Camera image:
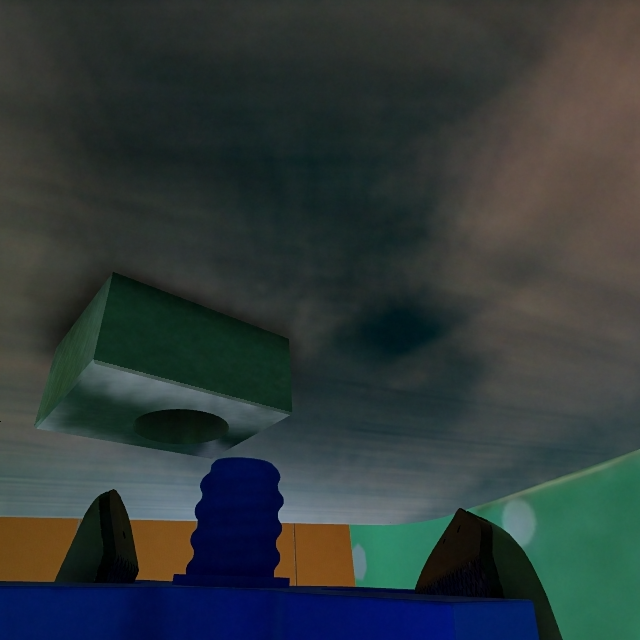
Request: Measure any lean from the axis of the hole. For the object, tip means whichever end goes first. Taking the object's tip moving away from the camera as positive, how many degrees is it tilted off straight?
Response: -6°
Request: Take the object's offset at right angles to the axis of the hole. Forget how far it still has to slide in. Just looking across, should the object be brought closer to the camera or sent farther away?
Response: closer
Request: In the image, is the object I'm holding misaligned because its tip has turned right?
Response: Yes
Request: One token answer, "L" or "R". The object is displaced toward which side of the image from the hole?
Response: R
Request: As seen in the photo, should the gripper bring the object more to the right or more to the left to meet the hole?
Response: It should bring it more to the left.
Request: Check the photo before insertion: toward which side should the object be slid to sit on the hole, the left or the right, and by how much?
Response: The left, 16 mm
